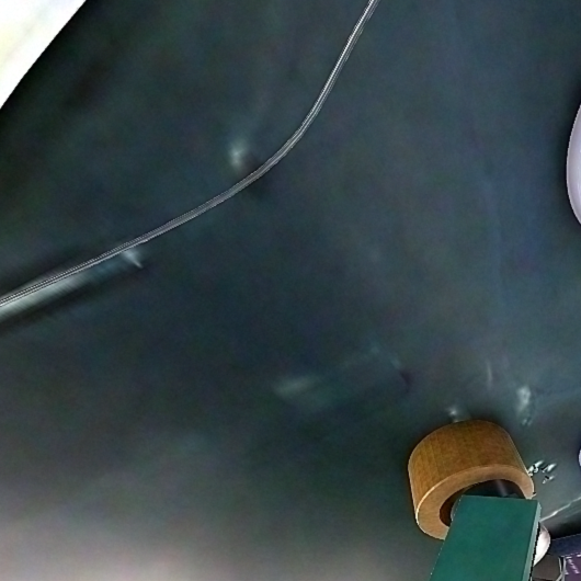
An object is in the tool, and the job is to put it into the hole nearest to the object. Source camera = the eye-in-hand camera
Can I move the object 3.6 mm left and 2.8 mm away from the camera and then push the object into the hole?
No. Tilt the object's tail end 3° left and 5° away from the camera, pivoting on its leading end. Then make that move, and slide it straight in.
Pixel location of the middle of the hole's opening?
[477, 506]
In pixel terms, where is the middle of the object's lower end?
[486, 504]
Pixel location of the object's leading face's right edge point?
[521, 491]
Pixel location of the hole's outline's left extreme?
[440, 520]
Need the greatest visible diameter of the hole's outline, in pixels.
78
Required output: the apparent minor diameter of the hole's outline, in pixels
42
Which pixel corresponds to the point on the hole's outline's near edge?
[469, 485]
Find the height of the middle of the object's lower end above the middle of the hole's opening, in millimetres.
2.2
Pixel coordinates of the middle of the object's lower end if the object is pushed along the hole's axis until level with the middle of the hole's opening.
[485, 499]
